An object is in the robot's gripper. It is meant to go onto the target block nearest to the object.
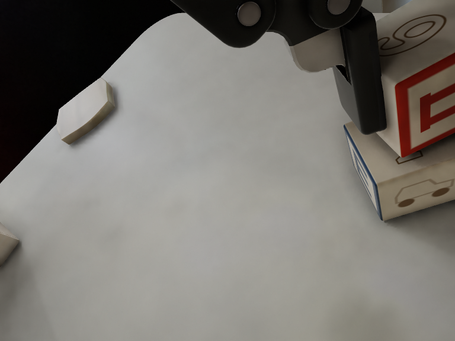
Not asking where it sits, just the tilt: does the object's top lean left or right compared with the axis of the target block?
left

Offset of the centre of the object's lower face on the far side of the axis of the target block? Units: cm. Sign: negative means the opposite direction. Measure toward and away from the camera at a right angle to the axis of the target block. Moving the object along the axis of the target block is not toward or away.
+0.86

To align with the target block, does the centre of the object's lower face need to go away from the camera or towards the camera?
towards

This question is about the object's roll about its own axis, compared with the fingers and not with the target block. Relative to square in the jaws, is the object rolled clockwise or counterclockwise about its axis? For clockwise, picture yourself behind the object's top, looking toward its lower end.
counterclockwise

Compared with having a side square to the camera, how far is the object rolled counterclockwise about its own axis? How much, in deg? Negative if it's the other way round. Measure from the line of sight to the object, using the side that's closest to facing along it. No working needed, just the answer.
+33

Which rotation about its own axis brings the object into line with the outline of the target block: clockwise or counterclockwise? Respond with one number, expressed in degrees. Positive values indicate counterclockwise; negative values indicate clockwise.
-9

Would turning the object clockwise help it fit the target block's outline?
Yes.

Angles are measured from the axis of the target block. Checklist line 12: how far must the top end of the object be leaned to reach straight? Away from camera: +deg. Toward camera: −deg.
-5°

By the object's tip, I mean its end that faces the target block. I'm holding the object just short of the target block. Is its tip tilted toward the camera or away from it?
Toward the camera.
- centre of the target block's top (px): [401, 135]
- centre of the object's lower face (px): [416, 111]
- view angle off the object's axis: 45°
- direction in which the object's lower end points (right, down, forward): [0.45, 0.58, 0.67]
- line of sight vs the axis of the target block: 37°
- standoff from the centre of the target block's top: 0.18 cm
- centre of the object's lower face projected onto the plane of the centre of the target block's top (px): [416, 114]
